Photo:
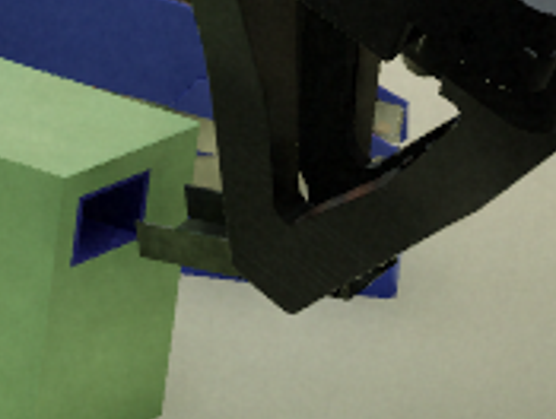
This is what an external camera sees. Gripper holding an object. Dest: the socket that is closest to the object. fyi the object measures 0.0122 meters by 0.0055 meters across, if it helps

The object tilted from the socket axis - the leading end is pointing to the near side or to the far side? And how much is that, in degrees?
6 degrees to the far side
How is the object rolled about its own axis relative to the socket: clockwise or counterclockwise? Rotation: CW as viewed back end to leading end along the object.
counterclockwise
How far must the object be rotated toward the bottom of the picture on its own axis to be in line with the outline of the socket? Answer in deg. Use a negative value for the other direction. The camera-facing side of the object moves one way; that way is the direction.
-13
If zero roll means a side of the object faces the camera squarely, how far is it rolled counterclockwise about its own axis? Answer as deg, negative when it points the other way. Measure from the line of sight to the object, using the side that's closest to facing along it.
32
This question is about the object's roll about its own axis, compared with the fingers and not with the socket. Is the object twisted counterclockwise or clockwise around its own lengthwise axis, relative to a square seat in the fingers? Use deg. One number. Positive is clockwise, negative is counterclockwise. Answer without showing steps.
1
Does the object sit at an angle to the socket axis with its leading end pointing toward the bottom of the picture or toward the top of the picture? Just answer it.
down
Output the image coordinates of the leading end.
(162, 220)
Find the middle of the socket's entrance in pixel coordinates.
(110, 217)
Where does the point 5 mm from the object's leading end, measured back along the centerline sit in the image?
(193, 226)
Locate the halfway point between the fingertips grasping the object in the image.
(306, 247)
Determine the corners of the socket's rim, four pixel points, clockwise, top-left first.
(83, 200), (145, 175), (137, 234), (76, 260)
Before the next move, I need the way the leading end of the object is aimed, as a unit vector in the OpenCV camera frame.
[-0.81, -0.18, 0.57]
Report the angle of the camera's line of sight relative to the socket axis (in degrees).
61
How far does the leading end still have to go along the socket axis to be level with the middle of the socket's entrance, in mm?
7 mm
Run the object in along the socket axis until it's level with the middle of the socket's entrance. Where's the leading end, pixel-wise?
(122, 207)
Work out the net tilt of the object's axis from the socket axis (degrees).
8
